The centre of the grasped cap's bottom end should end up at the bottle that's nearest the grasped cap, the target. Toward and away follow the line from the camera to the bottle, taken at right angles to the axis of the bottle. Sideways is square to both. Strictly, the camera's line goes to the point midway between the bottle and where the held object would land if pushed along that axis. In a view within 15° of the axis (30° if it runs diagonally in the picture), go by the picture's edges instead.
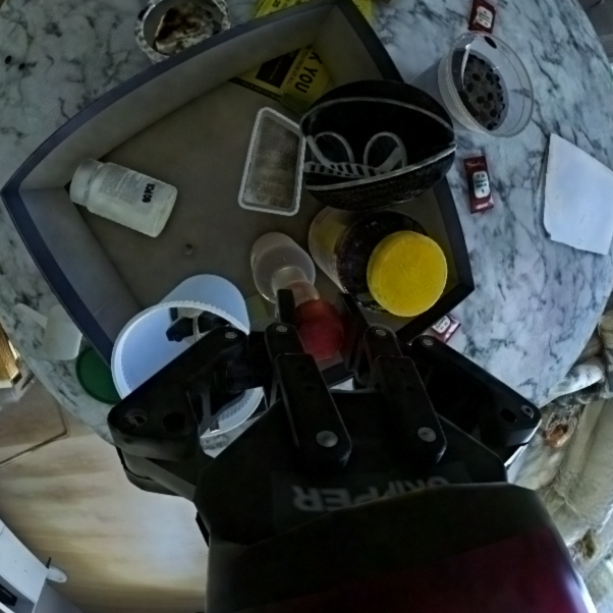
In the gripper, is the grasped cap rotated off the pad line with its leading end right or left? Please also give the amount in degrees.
0°

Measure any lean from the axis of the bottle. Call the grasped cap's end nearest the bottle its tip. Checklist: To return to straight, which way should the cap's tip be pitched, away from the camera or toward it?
The tip should be pitched 11° away from the camera.

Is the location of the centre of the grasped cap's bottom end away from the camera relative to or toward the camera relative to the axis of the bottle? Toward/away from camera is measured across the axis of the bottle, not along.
toward
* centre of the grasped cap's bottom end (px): (314, 321)
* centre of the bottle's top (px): (304, 312)
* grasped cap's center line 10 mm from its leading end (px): (316, 334)
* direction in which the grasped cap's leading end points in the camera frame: [-0.02, -0.58, 0.81]
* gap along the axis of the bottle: 29.8 mm
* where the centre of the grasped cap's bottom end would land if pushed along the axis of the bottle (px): (303, 301)
